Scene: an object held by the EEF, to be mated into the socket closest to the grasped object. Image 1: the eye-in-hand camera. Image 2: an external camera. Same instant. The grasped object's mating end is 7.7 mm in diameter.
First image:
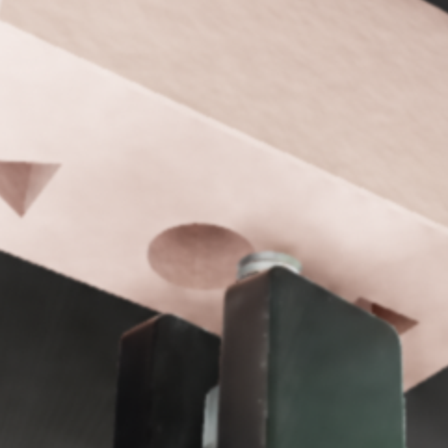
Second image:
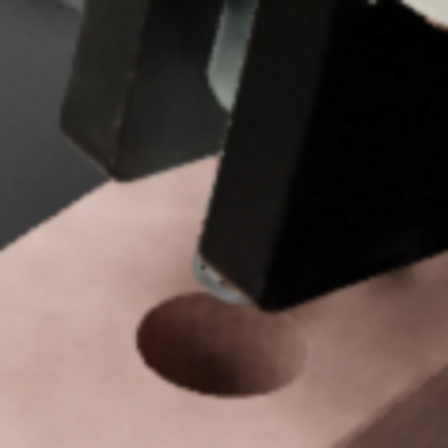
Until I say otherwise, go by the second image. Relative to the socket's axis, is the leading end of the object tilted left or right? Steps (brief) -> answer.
Leading end at [241, 273]
10 mm back along its center line: [270, 169]
If it were straight, that would be at [253, 165]
The difference has a component of 17.0 px right
At about 13.51 px/mm, that's 17.0 / 13.51 = 1.3 mm
Its back end leans asin(1.3 / 10) = 7° that way, so its leading end points left
Final answer: Left

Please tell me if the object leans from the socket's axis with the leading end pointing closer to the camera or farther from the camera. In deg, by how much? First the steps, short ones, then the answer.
If it were straight, the object would be seen about 54° from end-on
It's seen about 54° from end-on
Its back end leans 54 - 54 = 0°
Final answer: 0°

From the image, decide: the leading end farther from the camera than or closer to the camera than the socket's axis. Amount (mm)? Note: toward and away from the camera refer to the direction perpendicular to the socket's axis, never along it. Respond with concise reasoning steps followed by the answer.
The second image: leading end at [241, 273], socket at [223, 343]
The first image: leading end at [269, 268], socket at [201, 258]
Let g be the gap along the axis, d the offset away from the second image's camera, and s the offset to the right in the second image
s ≈ 0.7 mm
In the second image it looks 5.4 mm out along the axis: 0.8 g + 0.6 d = 5.4
In the first image it looks 8.1 mm across the axis (right is positive): 1.0 d + 0.08 s = 8.1
Solving: g = 0.7 mm, d = 8.0 mm
Final answer: Farther, 8.0 mm
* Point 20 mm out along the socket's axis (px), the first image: [189, 402]
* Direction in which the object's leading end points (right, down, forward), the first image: [0.11, -0.90, 0.43]
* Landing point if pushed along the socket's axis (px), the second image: [240, 281]
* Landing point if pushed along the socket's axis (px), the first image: [269, 263]
